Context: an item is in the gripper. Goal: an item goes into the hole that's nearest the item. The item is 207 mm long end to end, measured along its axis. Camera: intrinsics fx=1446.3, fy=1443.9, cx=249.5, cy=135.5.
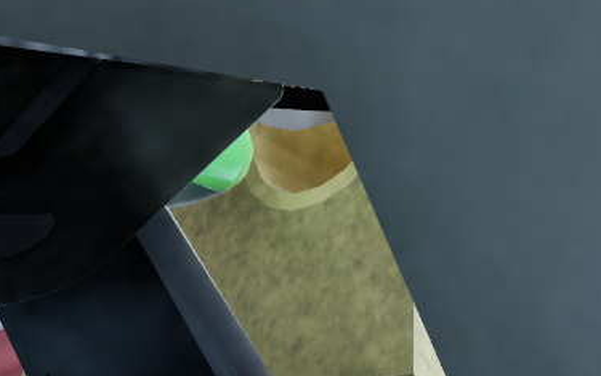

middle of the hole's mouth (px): (313, 117)
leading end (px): (242, 154)
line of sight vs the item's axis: 49.0°
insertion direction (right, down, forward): [0.68, 0.35, 0.64]
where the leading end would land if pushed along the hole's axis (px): (264, 165)
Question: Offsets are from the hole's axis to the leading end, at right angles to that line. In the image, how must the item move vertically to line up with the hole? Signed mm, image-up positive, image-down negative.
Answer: +6.5 mm
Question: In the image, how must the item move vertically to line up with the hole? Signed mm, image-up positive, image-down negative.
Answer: +6.5 mm
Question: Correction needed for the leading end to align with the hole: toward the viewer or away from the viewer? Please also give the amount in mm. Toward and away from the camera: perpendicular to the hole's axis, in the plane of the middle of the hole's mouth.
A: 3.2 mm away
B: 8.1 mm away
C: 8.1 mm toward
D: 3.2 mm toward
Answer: D
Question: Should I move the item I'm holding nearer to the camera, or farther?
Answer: I should move it nearer.
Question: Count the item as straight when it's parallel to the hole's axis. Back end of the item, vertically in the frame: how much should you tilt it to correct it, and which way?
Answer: 12.3°, up
